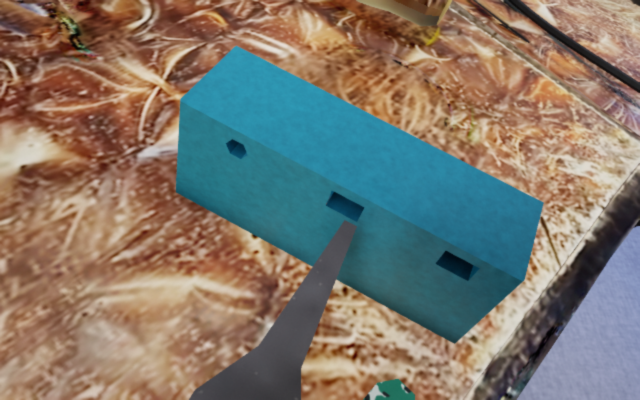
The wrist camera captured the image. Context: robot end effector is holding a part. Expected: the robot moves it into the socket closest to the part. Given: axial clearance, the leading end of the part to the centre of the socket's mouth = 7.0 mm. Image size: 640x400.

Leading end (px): (348, 228)
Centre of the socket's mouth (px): (344, 206)
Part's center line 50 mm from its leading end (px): (274, 369)
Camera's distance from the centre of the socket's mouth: 16.7 cm
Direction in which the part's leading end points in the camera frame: [0.37, -0.61, 0.70]
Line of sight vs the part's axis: 47°
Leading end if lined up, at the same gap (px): (335, 222)
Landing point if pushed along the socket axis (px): (357, 212)

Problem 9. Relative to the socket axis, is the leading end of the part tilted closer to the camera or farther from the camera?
Farther

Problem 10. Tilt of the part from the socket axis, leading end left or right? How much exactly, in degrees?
Left, 1°

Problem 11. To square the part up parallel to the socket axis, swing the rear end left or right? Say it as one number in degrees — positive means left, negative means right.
+1

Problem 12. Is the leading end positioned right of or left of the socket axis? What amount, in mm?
Right, 4.2 mm

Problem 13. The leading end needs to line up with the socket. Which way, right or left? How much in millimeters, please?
Left, 4.2 mm
